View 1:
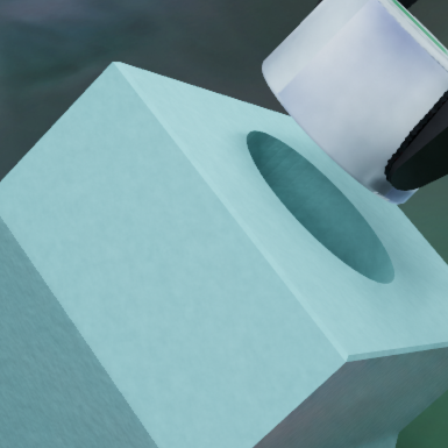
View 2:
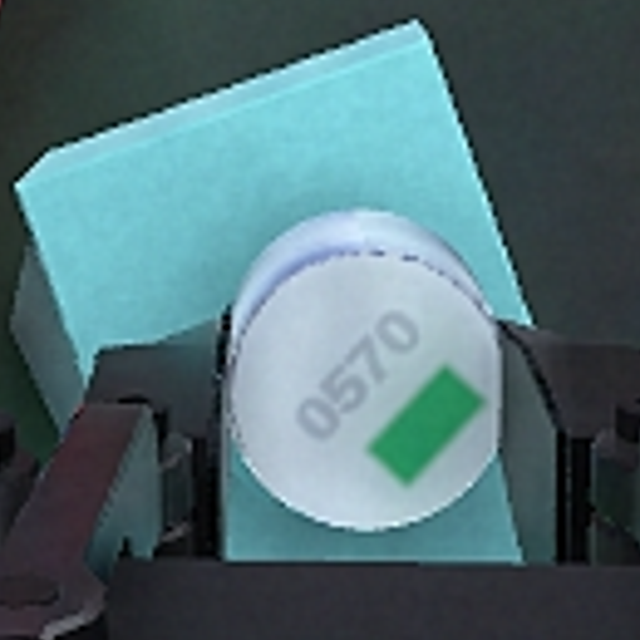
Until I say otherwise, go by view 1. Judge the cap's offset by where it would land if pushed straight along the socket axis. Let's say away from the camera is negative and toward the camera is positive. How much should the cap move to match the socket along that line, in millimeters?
-5.0 mm

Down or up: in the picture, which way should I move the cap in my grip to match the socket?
down
